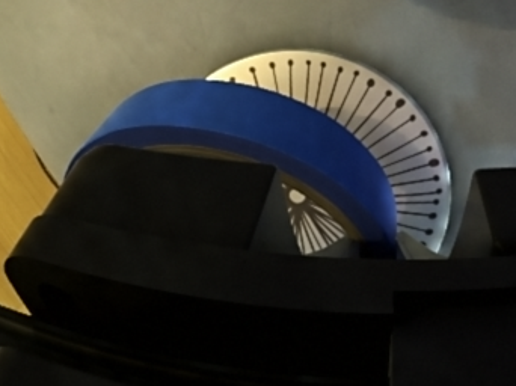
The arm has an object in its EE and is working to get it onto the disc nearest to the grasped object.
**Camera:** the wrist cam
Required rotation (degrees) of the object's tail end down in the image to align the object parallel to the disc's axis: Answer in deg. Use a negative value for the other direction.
-28

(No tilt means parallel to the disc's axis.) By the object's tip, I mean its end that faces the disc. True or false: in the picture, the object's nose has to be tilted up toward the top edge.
False

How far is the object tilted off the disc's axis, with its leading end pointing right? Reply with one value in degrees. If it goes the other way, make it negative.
4

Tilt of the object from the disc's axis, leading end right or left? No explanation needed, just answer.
Right

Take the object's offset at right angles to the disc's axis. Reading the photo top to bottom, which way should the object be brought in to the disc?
Toward the top

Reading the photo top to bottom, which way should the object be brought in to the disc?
Toward the top
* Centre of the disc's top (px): [297, 196]
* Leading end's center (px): [236, 215]
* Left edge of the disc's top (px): [149, 183]
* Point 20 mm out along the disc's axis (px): [291, 207]
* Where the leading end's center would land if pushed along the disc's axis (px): [250, 200]
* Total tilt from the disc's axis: 28 degrees
